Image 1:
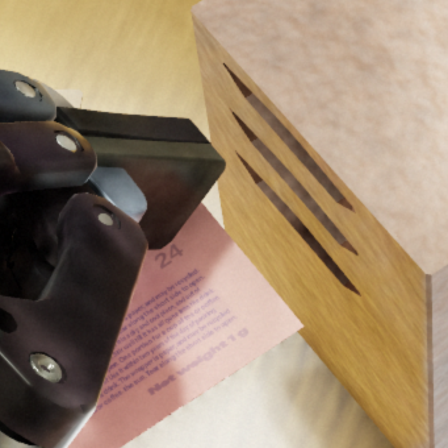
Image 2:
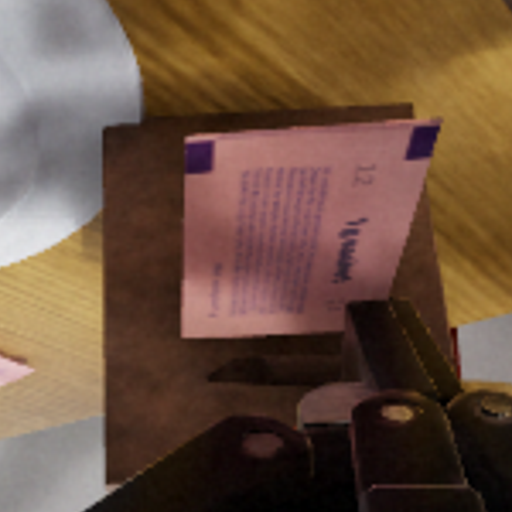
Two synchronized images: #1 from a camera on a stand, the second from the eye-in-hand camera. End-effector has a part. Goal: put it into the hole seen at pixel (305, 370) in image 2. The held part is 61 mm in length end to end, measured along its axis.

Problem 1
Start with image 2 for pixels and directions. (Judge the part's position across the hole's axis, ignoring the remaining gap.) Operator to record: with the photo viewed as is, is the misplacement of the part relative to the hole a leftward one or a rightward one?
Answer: Leftward
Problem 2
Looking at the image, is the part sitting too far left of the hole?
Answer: Yes
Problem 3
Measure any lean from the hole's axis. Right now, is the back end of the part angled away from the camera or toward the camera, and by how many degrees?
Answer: Away from the camera, 5 degrees
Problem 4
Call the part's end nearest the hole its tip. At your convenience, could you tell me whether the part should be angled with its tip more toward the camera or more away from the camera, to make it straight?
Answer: Away
